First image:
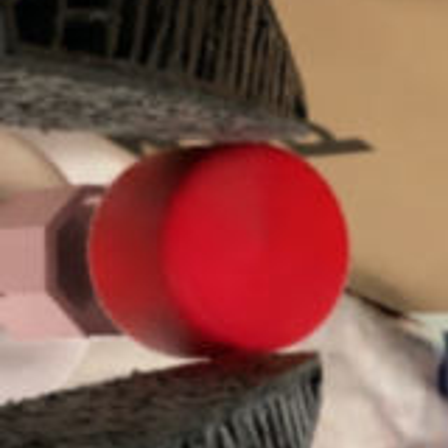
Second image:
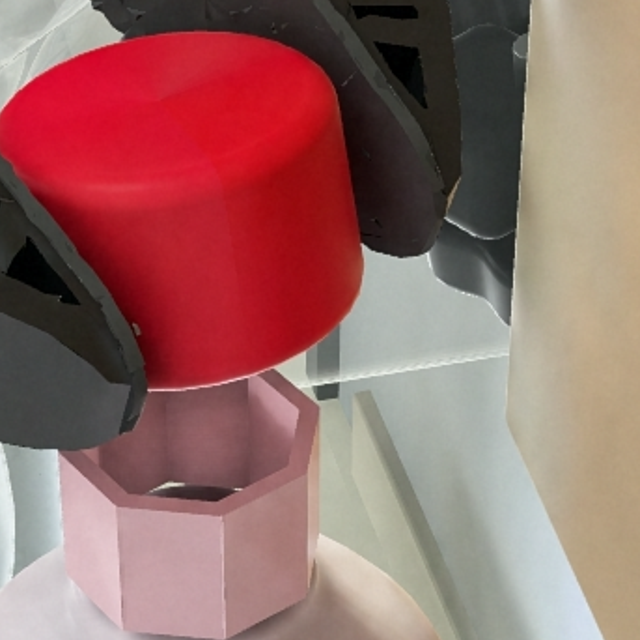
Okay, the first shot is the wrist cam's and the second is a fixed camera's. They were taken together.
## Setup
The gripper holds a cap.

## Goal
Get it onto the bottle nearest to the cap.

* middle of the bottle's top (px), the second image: (191, 428)

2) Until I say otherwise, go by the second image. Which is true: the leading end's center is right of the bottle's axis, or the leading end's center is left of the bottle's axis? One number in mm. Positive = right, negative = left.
+0.3
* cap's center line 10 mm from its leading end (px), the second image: (170, 175)

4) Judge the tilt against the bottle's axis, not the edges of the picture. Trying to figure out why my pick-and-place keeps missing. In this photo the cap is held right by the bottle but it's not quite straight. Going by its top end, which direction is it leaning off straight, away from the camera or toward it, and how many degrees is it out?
Away from the camera, 8°

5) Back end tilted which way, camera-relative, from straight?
Away from the camera.
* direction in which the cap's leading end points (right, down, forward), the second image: [0.15, 0.85, 0.50]
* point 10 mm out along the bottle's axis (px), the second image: (187, 316)

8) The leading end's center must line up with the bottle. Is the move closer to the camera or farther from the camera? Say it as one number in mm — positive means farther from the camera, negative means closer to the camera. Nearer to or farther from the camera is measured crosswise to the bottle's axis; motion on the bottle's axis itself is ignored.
+0.2
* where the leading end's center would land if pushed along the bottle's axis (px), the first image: (115, 259)
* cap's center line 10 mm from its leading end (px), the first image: (236, 249)
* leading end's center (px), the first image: (184, 253)
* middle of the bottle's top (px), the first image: (113, 260)
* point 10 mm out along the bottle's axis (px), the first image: (175, 255)
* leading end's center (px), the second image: (191, 304)
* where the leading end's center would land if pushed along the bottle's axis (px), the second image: (195, 429)

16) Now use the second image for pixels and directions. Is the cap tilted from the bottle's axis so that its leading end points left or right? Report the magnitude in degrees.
6 degrees right
